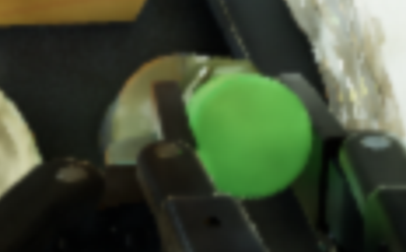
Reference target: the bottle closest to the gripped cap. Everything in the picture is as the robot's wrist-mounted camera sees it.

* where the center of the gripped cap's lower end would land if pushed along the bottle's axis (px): [233, 130]
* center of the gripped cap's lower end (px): [237, 129]
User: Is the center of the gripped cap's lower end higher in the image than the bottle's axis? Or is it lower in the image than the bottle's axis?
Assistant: lower
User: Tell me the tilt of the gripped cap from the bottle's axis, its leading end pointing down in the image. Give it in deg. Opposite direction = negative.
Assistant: -9.4
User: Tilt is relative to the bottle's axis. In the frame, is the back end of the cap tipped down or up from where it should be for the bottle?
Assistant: down
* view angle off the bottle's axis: 16.0°
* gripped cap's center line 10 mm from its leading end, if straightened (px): [249, 125]
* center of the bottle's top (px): [234, 101]
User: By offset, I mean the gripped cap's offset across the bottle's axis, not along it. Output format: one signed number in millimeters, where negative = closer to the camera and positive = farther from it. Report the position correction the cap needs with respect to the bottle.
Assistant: 2.6
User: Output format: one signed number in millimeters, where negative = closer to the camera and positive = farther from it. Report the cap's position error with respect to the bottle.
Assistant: -2.6
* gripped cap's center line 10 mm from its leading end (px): [246, 134]
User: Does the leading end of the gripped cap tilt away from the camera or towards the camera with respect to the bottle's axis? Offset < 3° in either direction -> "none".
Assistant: away
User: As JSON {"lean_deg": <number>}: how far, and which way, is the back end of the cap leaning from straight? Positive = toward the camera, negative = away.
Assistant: {"lean_deg": 7.0}
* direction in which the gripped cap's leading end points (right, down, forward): [-0.02, -0.04, 1.00]
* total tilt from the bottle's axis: 11.7°
